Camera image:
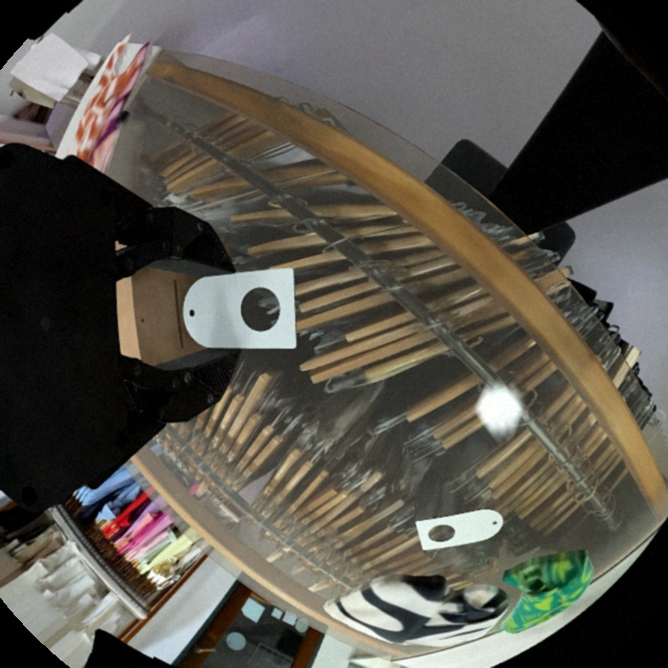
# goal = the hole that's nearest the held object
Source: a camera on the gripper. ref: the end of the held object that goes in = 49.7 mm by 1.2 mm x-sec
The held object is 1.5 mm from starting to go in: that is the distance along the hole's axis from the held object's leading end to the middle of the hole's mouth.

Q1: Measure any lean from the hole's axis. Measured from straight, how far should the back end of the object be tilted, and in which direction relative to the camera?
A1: 5°, toward the camera

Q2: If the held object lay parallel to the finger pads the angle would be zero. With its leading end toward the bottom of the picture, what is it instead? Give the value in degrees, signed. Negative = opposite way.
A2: -1

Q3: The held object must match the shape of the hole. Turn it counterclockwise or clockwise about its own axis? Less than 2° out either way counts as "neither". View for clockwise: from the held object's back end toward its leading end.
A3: Counterclockwise

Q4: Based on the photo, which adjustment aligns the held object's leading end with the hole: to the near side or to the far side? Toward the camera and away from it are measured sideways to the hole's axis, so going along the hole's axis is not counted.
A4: Near side

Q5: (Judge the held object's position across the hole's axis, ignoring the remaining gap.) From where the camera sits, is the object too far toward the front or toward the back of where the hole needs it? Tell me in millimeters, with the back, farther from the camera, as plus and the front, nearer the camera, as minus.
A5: +4.5 mm

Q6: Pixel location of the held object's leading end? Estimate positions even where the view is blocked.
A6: (183, 313)

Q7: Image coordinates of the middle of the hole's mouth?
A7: (178, 314)

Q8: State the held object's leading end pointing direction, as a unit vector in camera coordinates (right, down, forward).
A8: [-0.98, 0.01, 0.20]

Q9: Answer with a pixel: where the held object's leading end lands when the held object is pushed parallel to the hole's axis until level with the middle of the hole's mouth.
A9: (182, 313)

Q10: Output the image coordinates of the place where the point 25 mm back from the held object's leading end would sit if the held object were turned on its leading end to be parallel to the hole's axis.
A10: (208, 311)

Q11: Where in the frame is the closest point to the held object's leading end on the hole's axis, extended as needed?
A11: (179, 314)
